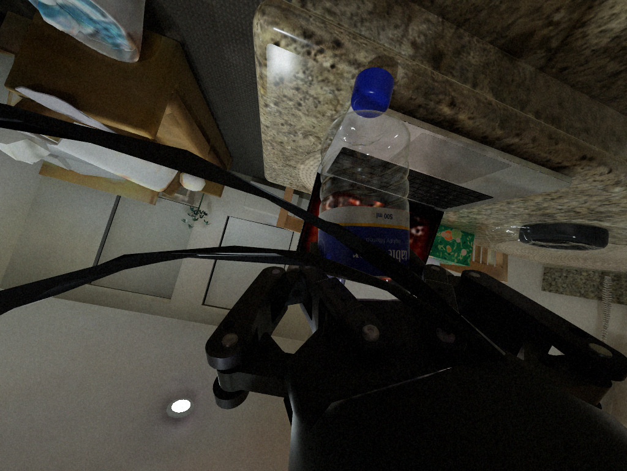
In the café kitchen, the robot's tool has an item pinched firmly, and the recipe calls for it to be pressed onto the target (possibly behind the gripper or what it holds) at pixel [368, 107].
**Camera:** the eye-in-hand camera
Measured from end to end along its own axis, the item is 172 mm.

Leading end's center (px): (362, 131)
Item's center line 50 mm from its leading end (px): (361, 194)
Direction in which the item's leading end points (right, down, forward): [0.04, -1.00, 0.08]
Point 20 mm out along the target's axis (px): (363, 130)
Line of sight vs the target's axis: 52 deg
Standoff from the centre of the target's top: 22.2 mm
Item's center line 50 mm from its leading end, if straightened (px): (347, 192)
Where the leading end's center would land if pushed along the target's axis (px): (368, 104)
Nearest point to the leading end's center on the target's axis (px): (362, 133)
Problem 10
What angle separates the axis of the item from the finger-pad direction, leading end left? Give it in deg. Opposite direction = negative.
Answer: -1
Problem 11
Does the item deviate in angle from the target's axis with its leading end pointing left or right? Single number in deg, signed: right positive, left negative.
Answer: -12
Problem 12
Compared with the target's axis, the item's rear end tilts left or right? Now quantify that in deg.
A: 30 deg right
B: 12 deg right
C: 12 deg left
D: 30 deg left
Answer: B
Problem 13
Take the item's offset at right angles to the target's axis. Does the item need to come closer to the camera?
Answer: No.
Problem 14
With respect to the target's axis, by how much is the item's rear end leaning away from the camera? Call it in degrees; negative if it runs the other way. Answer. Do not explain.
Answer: 2
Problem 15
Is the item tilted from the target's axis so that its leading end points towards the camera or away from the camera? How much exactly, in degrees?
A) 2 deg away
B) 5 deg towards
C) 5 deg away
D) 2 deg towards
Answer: D
